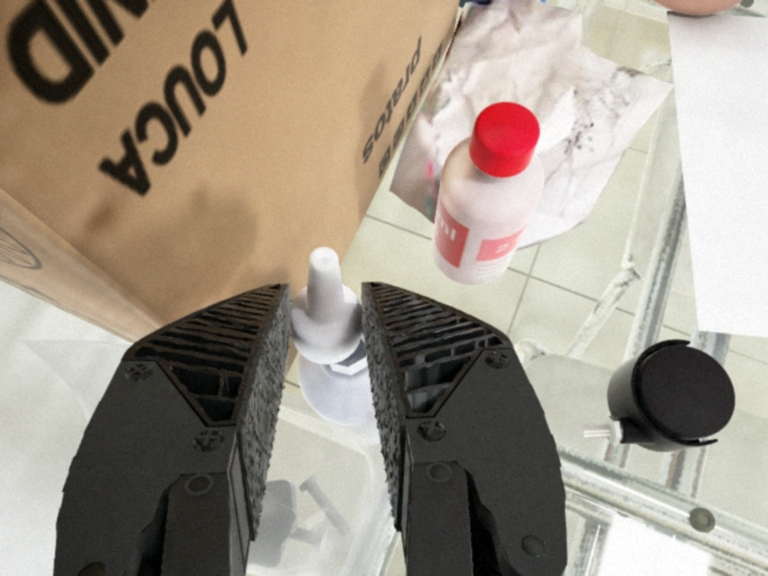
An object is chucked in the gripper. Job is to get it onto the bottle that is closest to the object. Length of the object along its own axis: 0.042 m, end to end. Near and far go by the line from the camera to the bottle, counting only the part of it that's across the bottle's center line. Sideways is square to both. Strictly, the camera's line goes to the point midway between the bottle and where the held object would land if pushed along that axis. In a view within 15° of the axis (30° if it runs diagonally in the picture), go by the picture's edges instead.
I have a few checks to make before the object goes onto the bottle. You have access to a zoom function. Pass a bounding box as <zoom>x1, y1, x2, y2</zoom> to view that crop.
<zoom>230, 280, 410, 460</zoom>
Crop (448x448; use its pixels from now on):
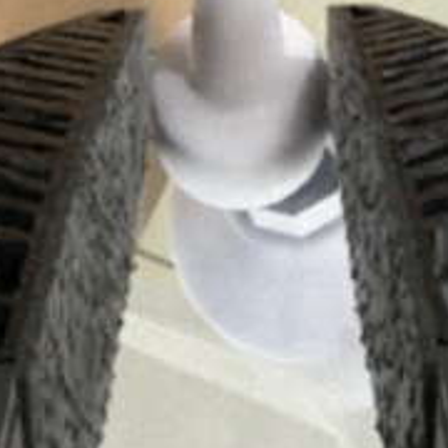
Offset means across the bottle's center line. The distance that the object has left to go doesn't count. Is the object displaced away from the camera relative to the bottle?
Yes
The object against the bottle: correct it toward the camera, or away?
toward the camera
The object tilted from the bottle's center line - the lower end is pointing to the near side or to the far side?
near side
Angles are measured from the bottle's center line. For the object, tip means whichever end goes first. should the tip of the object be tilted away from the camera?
yes
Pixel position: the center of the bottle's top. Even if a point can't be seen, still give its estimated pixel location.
[286, 153]
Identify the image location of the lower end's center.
[241, 130]
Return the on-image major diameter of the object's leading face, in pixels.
175
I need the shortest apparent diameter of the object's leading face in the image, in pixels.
160
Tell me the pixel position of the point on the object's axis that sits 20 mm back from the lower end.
[238, 54]
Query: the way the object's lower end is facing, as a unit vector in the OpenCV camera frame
[-0.07, 0.45, 0.89]
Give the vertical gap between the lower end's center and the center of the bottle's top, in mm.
4.8
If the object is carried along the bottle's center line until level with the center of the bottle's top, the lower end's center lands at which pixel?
[246, 142]
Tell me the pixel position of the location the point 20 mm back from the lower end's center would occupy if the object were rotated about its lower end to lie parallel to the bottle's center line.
[217, 73]
